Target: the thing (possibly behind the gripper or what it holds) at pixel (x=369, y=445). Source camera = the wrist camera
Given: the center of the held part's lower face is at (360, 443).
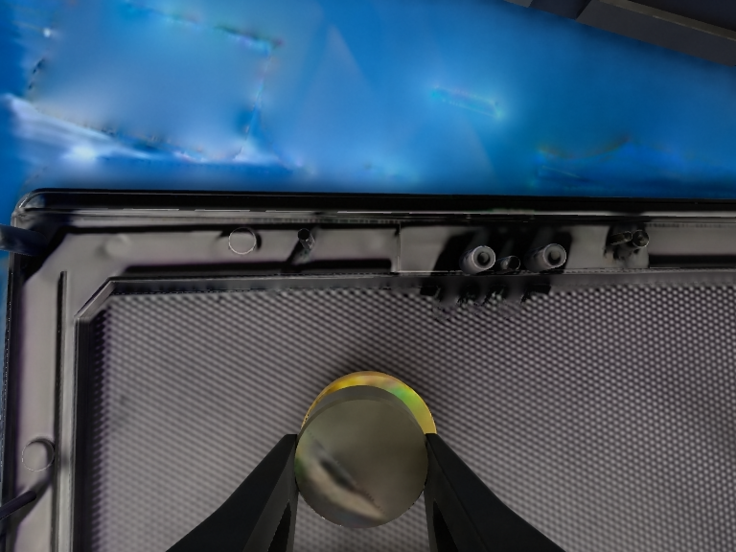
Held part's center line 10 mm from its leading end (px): (361, 464)
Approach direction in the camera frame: [-0.05, 0.08, 1.00]
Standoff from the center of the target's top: 9 mm
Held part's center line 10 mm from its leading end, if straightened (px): (362, 457)
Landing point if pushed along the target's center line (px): (359, 433)

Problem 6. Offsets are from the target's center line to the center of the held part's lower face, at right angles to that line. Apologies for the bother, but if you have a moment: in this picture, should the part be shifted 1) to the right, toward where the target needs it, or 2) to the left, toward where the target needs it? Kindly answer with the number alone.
1

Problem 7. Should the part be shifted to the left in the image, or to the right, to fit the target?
It should be shifted to the right.

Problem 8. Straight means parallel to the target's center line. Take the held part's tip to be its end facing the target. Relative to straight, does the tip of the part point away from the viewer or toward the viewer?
toward

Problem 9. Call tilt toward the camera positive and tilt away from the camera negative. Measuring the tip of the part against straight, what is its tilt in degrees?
+9°

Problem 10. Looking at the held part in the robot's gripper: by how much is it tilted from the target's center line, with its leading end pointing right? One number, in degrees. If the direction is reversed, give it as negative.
3

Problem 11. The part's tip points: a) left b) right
b

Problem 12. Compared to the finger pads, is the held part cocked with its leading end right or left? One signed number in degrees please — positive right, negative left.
0

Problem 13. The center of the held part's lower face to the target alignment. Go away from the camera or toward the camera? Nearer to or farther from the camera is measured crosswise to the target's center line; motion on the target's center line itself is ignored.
Away
